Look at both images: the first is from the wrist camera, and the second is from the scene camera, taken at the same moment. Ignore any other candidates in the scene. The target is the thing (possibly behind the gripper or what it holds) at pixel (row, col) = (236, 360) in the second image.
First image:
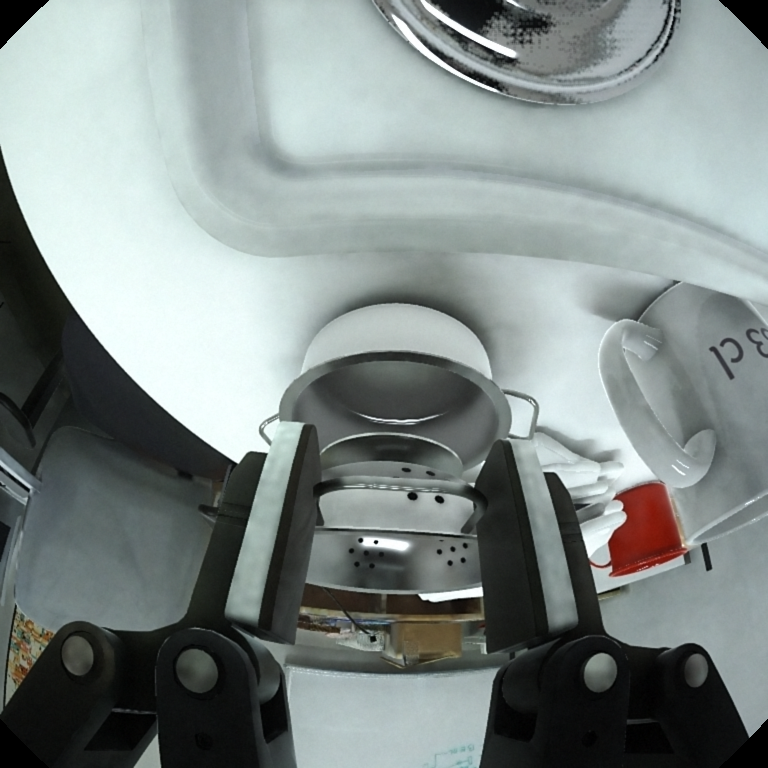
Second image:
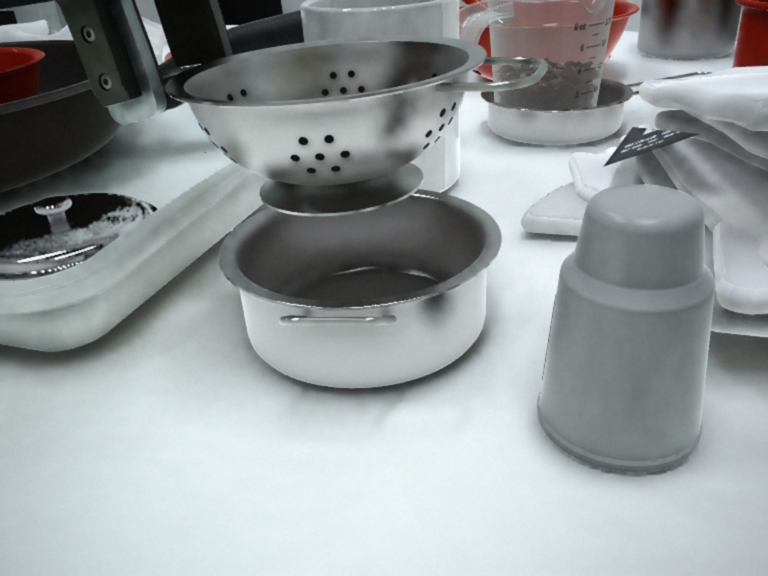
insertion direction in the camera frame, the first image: [0.05, -0.76, 0.64]
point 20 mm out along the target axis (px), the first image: (392, 477)
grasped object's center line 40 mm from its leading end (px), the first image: (384, 574)
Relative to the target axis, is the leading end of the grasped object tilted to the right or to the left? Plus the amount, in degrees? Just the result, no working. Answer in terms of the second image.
right, 1 degree
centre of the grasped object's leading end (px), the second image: (341, 184)
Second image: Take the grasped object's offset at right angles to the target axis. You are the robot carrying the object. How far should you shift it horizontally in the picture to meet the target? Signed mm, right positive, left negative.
+4.8 mm
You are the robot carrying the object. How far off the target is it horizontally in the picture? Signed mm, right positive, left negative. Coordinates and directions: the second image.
-4.8 mm
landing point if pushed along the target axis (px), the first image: (391, 429)
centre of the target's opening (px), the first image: (394, 435)
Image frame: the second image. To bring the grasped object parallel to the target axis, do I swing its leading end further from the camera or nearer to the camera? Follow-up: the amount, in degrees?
further, 1 degree
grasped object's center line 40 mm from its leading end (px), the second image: (327, 64)
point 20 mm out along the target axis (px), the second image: (355, 183)
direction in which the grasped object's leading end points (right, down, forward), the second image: [0.08, 0.88, 0.48]
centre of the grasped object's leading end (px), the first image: (389, 472)
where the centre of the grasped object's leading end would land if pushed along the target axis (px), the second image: (346, 237)
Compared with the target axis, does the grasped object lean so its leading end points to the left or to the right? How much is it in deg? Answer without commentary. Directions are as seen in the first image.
0 degrees
